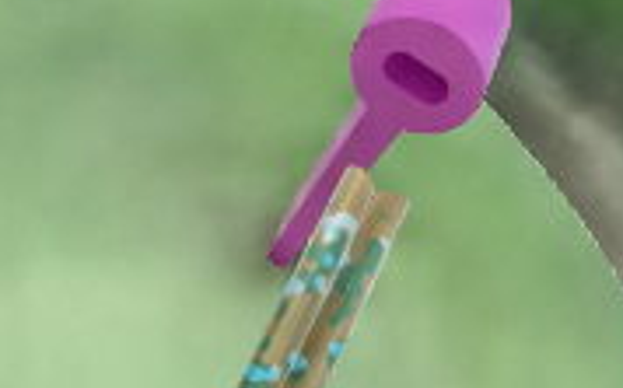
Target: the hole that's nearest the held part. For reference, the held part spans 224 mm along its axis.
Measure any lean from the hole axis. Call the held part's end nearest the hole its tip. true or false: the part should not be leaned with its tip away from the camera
false
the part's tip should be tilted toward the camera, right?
no
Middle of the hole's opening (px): [415, 78]
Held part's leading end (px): [378, 185]
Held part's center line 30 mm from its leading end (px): [317, 313]
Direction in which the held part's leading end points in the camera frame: [0.38, -0.84, 0.38]
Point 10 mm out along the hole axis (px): [402, 109]
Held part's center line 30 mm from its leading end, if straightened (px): [329, 301]
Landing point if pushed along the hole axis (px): [421, 81]
